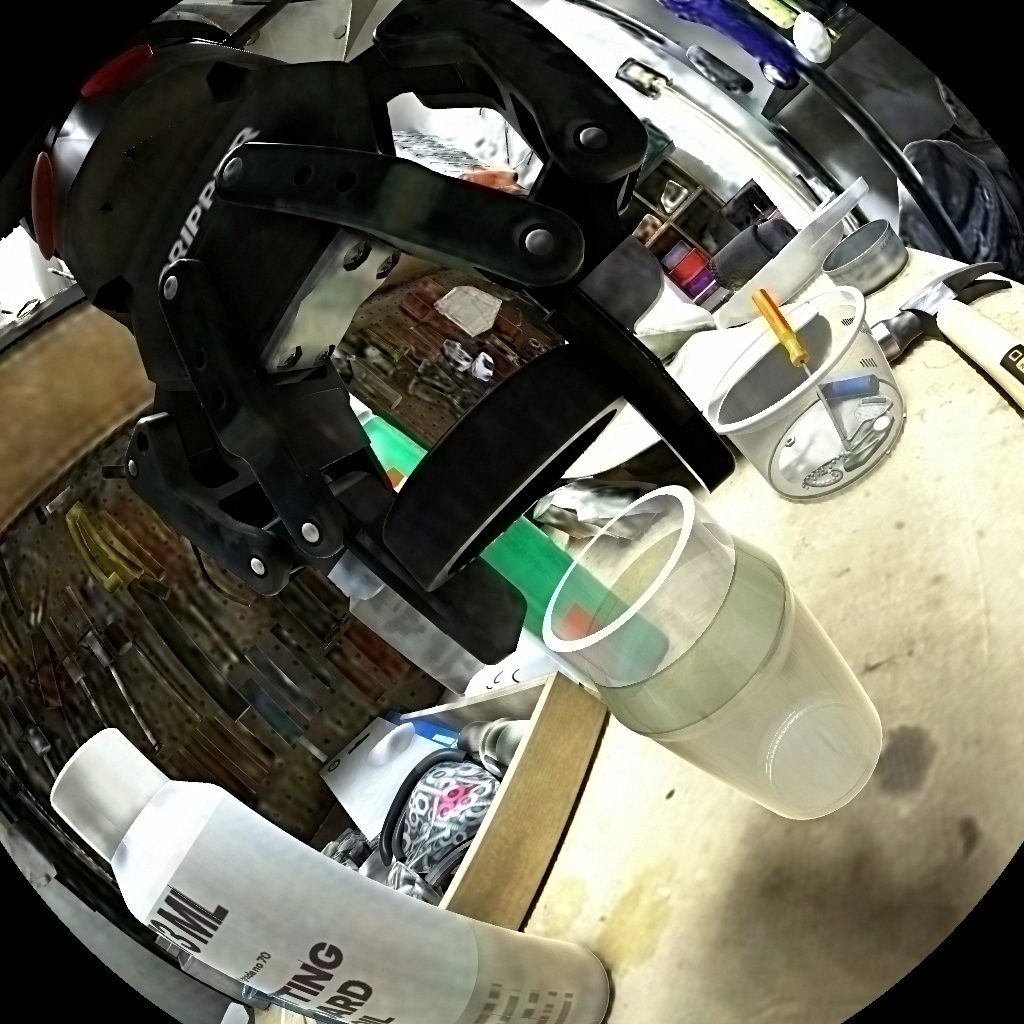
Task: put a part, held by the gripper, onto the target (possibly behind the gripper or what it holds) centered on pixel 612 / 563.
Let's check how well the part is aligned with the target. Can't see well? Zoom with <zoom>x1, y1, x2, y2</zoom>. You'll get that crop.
<zoom>390, 310, 850, 770</zoom>
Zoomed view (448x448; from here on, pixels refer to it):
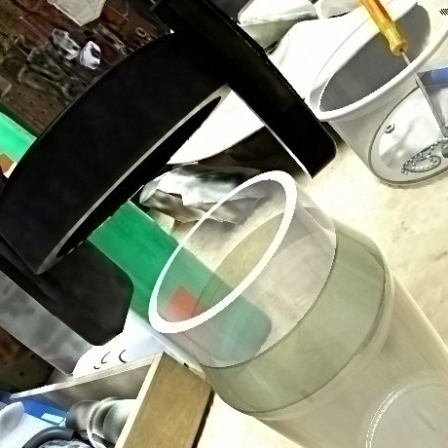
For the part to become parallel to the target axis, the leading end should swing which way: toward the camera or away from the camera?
Away
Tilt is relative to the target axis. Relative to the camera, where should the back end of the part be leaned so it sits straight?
Toward the camera
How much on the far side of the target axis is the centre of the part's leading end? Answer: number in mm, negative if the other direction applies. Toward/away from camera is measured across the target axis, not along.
-2.9
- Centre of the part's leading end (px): [140, 178]
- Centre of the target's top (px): [217, 247]
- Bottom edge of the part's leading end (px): [44, 272]
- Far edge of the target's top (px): [193, 226]
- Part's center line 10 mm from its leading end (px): [102, 139]
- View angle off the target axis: 68 deg
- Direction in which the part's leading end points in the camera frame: [0.69, 0.72, -0.08]
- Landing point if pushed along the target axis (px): [221, 250]
